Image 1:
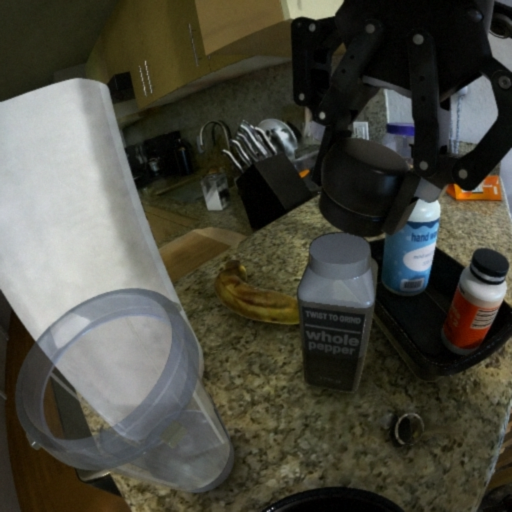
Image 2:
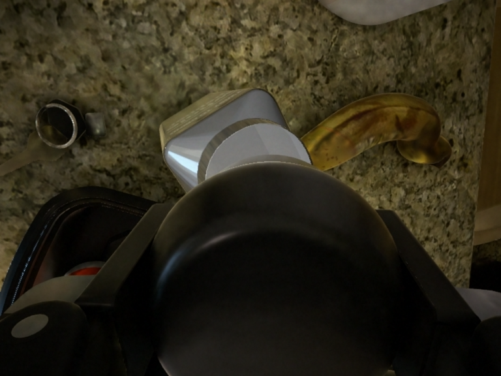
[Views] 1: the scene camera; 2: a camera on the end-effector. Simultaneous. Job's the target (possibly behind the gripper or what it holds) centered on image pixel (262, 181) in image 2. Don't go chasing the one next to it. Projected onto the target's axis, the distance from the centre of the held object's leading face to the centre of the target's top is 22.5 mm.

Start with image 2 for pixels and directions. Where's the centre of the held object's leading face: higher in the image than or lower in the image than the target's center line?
lower
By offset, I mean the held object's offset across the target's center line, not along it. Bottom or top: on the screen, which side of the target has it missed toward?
bottom
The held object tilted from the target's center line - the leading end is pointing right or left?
right
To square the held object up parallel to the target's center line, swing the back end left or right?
right
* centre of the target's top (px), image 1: (339,246)
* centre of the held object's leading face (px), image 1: (354,212)
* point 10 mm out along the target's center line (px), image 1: (339,233)
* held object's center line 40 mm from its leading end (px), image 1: (372,156)
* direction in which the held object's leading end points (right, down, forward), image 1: [-0.04, 0.67, 0.74]
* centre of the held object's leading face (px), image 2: (270,231)
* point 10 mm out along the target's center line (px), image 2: (272,189)
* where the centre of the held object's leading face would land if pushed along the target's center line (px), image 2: (249,207)
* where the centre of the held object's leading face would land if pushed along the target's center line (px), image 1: (354,243)
